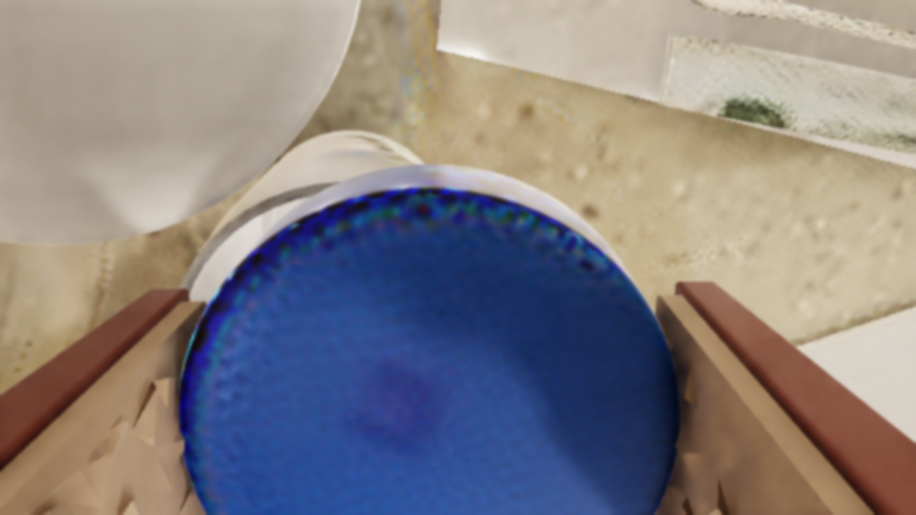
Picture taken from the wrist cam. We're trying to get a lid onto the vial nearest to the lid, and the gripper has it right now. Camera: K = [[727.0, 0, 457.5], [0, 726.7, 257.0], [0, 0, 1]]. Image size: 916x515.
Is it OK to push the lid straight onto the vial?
Not yet. Swing the lid's back end 7 deg to the right and 2 deg away from the viewer, pivoting on its leading end. Move the lid 8 mm to the left and 1 mm away from the viewer. Then push it straight on.
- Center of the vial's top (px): [349, 352]
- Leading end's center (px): [433, 379]
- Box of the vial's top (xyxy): [169, 183, 517, 497]
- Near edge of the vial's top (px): [331, 181]
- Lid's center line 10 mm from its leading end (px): [429, 436]
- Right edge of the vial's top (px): [521, 334]
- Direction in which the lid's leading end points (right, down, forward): [0.00, -0.29, 0.96]
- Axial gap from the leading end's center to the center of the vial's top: 10 mm
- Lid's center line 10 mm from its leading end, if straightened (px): [446, 439]
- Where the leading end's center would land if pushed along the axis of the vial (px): [424, 333]
